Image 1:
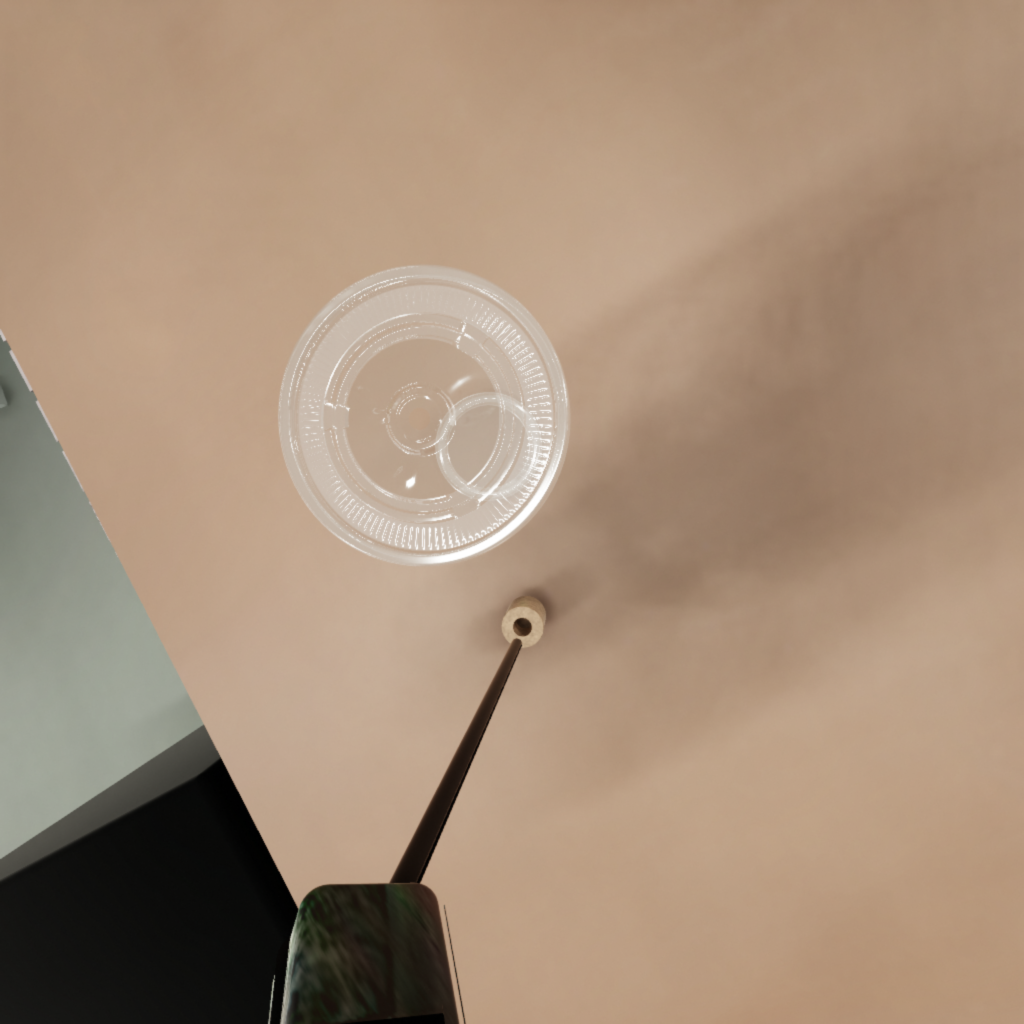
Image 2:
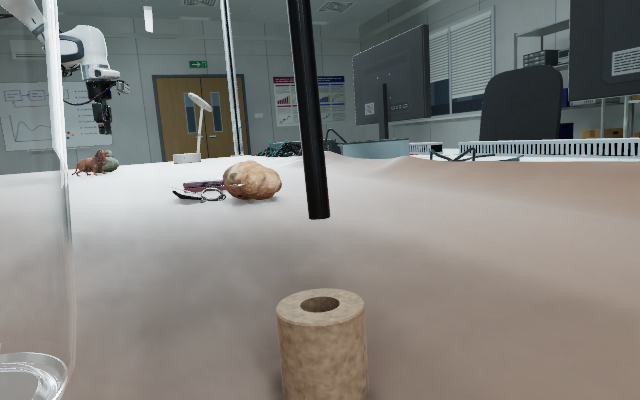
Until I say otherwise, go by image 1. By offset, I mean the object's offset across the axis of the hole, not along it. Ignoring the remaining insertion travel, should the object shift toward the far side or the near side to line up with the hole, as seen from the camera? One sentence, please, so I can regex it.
It should shift toward the near side.
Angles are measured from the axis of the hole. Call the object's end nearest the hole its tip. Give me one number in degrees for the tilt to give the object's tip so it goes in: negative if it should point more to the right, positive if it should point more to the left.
+2°
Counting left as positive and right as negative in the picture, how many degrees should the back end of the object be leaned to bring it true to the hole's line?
-2°
